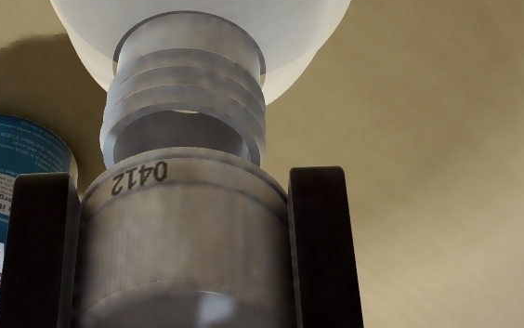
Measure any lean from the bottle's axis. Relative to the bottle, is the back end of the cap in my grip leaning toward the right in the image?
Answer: Yes
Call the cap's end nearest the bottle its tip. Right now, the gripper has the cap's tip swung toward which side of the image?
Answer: Left
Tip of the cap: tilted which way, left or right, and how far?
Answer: 2° to the left
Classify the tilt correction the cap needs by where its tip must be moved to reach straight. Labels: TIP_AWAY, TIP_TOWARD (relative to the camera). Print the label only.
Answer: TIP_TOWARD
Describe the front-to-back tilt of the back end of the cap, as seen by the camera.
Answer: Leaning toward the camera
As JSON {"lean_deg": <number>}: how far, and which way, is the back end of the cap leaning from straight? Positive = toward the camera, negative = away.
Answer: {"lean_deg": 5}
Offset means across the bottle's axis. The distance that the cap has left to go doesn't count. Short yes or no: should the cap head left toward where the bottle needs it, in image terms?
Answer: Yes
